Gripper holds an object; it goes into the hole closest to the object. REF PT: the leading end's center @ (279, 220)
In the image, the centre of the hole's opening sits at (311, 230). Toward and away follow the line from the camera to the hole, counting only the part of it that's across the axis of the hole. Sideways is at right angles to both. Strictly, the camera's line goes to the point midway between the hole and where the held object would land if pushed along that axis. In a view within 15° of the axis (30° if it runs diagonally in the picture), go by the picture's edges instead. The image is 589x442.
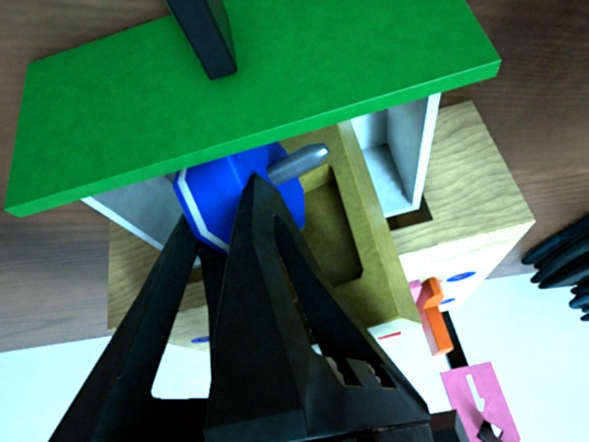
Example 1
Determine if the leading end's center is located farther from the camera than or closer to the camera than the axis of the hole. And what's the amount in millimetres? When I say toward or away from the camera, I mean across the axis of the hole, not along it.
14 mm farther
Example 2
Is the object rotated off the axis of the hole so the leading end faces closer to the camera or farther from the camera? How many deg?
12° closer
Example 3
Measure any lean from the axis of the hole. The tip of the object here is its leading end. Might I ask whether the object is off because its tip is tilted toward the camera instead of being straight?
Yes
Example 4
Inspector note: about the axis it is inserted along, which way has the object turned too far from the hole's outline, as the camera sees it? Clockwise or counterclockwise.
clockwise
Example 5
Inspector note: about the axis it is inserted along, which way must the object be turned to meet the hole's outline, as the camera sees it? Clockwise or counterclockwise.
counterclockwise
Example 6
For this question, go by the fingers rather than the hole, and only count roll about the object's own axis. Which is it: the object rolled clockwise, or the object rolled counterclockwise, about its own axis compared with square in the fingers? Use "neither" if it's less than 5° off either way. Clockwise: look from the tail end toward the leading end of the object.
neither
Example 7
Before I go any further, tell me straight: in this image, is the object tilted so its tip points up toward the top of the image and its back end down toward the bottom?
No
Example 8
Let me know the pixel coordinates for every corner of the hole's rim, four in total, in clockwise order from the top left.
(267, 193), (330, 161), (365, 276), (290, 303)
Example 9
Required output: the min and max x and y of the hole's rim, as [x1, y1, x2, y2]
[267, 161, 365, 303]
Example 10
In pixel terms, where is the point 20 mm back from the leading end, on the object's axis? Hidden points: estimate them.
(247, 192)
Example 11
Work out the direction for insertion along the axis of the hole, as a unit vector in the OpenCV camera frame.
[0.51, 0.29, 0.81]
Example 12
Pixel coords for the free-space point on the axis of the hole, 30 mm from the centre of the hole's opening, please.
(267, 205)
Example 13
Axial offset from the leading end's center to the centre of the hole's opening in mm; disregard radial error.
3 mm
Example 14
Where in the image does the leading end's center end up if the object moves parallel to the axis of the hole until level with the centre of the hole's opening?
(283, 222)
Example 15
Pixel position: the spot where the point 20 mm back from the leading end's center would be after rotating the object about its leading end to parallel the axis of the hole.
(249, 203)
